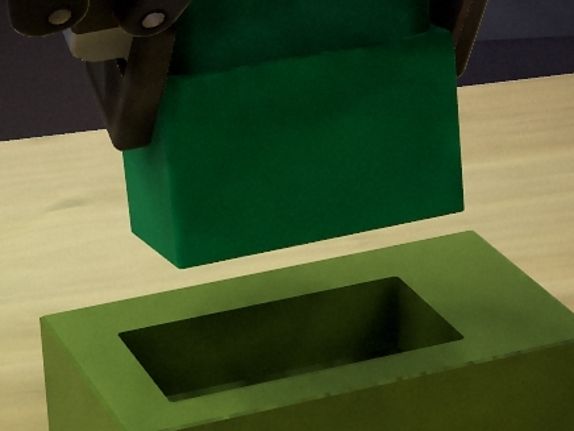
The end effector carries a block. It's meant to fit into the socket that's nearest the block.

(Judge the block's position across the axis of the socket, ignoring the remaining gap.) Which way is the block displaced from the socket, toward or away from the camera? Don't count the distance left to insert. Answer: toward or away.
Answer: away
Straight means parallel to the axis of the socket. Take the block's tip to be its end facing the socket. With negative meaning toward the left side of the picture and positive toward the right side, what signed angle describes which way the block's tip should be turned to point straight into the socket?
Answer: -3°
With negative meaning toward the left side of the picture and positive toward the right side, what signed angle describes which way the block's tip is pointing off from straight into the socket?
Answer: +3°
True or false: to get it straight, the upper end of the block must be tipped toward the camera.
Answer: True
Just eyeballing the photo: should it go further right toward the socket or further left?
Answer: It should go further left.
